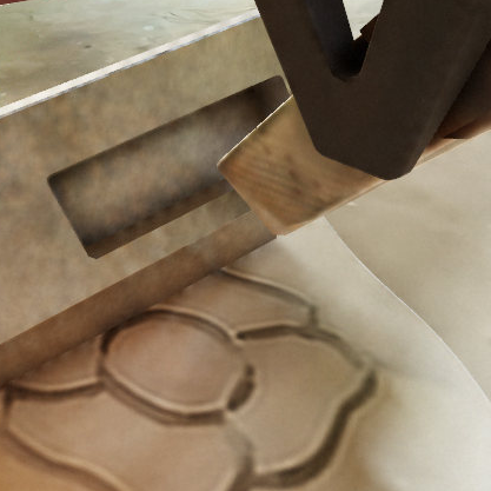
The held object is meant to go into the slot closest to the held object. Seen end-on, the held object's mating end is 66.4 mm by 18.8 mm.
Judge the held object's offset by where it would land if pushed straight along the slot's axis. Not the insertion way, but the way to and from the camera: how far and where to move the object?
28.5 mm closer to the camera
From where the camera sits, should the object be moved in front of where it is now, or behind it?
in front
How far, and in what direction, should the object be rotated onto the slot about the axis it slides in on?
2 degrees counterclockwise
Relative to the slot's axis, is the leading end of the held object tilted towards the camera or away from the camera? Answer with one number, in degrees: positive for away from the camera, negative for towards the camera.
9
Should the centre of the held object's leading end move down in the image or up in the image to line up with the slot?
Down
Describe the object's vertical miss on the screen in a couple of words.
Too far up
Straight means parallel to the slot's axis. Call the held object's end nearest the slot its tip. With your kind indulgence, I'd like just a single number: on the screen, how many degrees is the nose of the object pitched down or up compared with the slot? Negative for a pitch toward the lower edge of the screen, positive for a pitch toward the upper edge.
-25°
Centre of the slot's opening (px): [191, 161]
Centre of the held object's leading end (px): [356, 148]
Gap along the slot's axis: 18.5 mm
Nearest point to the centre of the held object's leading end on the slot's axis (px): [250, 161]
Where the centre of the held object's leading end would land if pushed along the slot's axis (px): [289, 150]
